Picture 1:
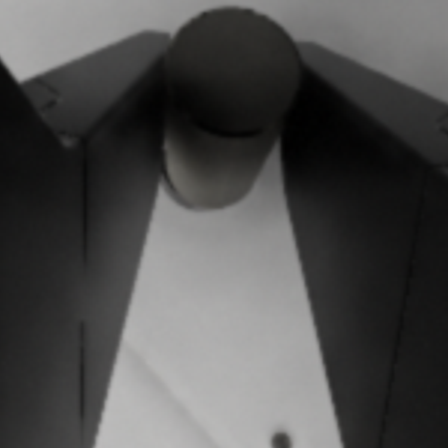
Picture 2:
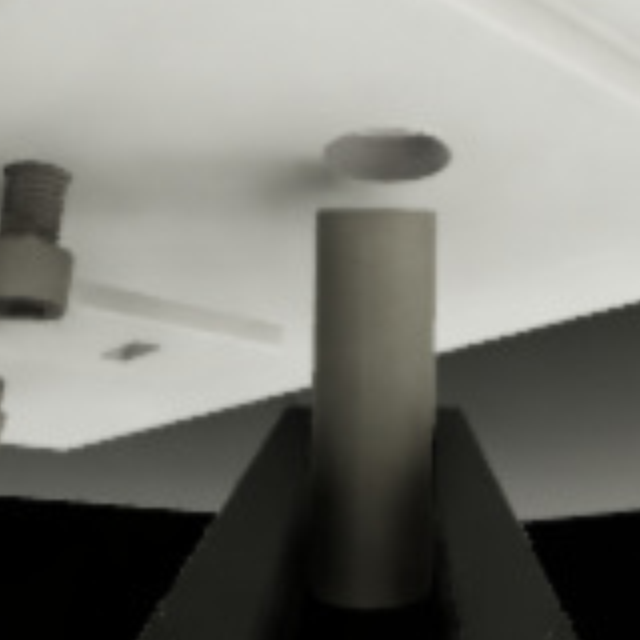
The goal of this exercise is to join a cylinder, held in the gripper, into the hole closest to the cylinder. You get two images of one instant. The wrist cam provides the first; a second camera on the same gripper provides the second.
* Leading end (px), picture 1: (212, 162)
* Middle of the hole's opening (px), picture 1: (203, 164)
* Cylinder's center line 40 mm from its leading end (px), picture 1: (227, 92)
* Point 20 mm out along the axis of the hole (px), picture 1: (204, 184)
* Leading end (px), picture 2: (376, 209)
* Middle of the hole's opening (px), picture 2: (386, 157)
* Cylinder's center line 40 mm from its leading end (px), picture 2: (371, 516)
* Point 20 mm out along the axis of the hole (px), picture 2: (385, 301)
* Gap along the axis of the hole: 6.9 mm
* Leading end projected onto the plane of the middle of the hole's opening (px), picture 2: (377, 162)
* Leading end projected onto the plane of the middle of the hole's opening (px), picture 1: (211, 156)
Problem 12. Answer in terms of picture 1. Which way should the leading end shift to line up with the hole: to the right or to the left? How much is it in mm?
Left, 1.4 mm
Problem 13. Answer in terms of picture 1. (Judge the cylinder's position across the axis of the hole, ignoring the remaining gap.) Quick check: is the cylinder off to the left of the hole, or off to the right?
It's off to the right.
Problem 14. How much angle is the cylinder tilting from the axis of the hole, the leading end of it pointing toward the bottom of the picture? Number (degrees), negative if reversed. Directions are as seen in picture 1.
21
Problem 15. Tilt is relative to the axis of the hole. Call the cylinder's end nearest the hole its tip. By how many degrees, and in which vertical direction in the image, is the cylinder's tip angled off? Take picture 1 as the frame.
21° down
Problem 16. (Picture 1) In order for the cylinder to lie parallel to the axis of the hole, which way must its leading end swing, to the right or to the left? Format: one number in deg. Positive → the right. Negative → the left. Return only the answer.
2
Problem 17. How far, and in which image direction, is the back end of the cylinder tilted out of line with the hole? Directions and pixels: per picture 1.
2° to the right
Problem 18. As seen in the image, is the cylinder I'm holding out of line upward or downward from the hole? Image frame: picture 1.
upward
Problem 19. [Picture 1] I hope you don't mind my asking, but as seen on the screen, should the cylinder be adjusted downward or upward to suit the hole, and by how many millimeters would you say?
Downward, 1.5 mm
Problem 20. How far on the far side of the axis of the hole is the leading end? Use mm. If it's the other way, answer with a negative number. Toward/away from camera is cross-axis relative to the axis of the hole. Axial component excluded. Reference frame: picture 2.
1.6
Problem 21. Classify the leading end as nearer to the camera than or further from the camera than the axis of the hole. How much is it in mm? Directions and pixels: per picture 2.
Further, 1.6 mm
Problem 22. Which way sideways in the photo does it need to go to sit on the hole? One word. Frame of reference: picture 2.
right
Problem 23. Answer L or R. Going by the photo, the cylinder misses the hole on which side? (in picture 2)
L
